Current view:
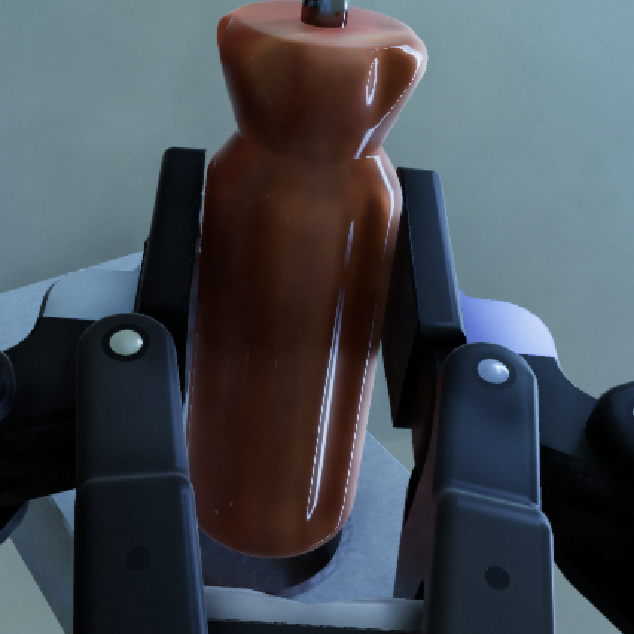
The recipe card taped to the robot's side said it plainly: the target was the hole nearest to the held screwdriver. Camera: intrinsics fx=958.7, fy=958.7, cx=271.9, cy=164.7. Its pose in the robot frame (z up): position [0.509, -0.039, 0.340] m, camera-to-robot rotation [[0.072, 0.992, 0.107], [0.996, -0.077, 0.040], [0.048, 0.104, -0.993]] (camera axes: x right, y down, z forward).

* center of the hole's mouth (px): (253, 512)
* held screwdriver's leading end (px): (264, 504)
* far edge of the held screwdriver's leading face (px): (272, 453)
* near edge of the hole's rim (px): (240, 590)
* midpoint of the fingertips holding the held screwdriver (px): (294, 203)
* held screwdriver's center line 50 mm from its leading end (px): (295, 253)
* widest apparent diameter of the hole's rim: 181 px
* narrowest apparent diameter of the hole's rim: 145 px
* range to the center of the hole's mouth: 18.1 cm
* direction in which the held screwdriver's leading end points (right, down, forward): [-0.10, 0.92, 0.38]
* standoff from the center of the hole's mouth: 2.7 mm
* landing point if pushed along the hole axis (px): (263, 515)

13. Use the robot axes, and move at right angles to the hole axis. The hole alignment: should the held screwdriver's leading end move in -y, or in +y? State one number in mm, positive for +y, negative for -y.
-1.8

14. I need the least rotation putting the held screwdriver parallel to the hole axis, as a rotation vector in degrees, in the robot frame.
[1, 6, -1]

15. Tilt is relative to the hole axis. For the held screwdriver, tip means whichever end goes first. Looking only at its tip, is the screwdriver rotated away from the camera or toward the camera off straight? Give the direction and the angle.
Toward the camera, 6.4°

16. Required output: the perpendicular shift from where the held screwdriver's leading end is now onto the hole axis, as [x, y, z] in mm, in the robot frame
[-0.4, -1.8, -0.3]

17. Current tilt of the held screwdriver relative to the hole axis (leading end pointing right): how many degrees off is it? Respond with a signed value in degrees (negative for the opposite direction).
1.5

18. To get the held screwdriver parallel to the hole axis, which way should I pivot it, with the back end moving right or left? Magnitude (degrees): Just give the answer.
right, 1.5°
